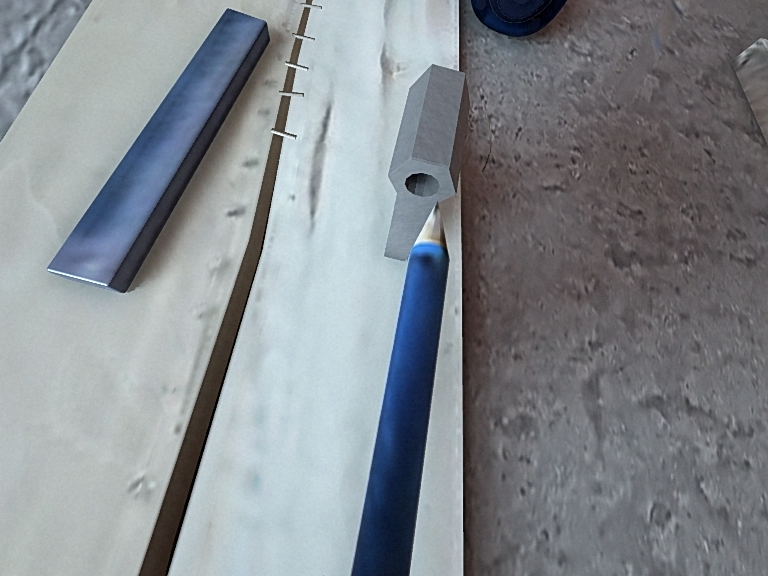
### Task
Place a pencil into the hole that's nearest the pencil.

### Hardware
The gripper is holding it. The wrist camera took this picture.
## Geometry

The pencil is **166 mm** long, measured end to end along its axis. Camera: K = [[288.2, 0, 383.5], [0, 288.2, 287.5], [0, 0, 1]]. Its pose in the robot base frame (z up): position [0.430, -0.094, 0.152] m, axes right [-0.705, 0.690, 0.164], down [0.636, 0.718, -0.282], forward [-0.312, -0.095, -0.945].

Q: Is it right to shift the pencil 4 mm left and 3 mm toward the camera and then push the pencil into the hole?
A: Yes. It's already straight, so go ahead.
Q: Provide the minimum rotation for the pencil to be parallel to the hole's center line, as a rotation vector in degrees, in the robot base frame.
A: [-1, 1, -1]
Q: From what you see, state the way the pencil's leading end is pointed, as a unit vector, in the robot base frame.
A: [-0.83, -0.56, -0.03]
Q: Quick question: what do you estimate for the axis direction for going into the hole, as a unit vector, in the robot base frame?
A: [-0.83, -0.55, 0.00]
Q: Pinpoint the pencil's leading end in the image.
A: [437, 200]
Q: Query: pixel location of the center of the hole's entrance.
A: [422, 185]
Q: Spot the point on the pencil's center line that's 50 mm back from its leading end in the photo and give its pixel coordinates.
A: [401, 436]
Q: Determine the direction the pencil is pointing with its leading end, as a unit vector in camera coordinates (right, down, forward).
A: [0.19, -0.92, 0.34]
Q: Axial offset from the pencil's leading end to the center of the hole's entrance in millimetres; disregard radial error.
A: 1 mm
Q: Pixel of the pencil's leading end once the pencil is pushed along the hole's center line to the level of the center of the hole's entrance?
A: [438, 195]
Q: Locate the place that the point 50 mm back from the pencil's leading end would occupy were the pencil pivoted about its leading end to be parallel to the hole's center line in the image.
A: [396, 434]
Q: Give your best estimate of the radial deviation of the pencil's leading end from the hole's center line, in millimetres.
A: 5 mm
